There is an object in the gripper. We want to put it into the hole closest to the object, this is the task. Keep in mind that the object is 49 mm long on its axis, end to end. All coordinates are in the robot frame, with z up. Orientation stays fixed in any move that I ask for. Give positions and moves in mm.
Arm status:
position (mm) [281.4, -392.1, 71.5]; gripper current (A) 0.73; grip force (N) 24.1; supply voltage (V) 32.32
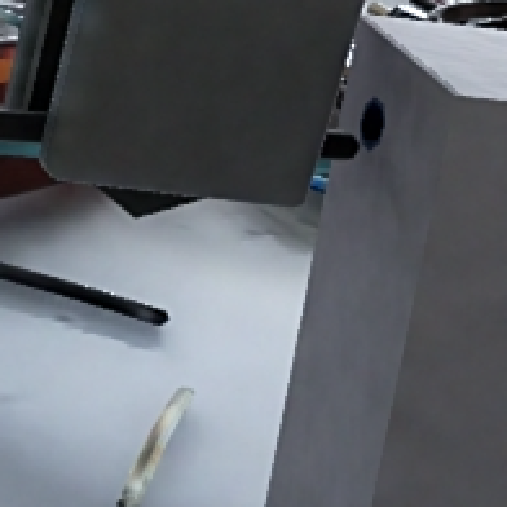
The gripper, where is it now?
[281.4, -392.1, 71.5]
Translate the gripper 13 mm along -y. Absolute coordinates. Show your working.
Now at [281.4, -392.1, 71.5]
Move by [0.0, -13.0, 0.0]
x: 281.4 + 0.0 = 281.4
y: -392.1 - 13.0 = -405.1
z: 71.5 + 0.0 = 71.5
So: [281.4, -405.1, 71.5]
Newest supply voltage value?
32.32 V
